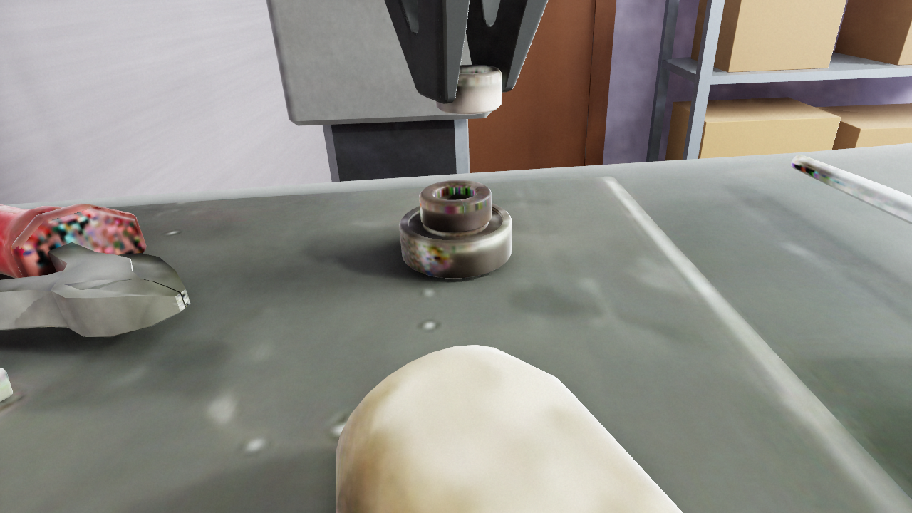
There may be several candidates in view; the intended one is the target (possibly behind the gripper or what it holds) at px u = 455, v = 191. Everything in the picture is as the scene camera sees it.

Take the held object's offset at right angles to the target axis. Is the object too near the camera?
No

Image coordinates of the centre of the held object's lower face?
[468, 107]

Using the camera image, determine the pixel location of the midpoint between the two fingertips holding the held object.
[465, 94]

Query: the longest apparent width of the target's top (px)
73 px

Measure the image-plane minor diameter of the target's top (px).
26 px

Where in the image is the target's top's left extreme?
[418, 192]

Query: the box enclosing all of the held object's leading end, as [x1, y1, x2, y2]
[436, 100, 501, 115]

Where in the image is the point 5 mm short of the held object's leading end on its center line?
[468, 86]

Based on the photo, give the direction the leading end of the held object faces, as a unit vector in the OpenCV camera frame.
[0.03, 0.88, 0.48]

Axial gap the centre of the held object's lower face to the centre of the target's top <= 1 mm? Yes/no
No

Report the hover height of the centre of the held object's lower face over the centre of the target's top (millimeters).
20.6 mm

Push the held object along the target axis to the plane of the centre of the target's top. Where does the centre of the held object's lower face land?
[471, 186]
